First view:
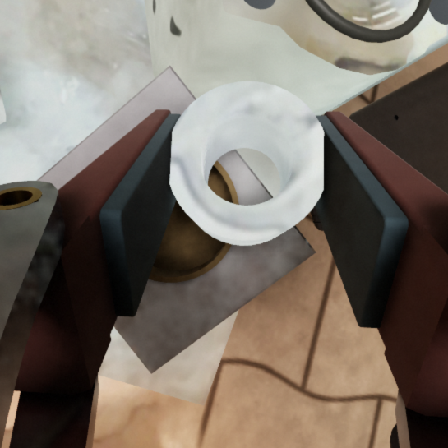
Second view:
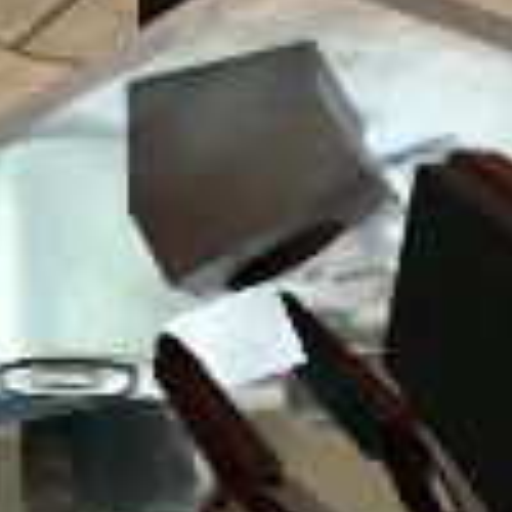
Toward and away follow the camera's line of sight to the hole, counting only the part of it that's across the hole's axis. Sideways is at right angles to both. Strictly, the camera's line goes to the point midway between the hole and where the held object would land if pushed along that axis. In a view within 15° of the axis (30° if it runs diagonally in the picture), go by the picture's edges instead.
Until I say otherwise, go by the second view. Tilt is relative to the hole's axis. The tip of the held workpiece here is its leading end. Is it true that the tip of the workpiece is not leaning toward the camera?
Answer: No
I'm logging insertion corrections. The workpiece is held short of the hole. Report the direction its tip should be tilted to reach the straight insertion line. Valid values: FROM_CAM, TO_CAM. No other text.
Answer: FROM_CAM
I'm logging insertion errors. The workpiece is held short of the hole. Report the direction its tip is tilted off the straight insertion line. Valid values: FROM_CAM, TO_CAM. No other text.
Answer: TO_CAM
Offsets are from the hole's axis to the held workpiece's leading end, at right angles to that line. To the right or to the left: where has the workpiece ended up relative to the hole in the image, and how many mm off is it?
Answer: To the left, 25.9 mm
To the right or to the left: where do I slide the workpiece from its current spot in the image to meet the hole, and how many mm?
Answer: To the right, 25.9 mm
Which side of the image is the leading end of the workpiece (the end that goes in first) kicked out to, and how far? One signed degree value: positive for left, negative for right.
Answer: -6°
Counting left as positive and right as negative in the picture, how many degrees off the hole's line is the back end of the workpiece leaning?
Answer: 6°
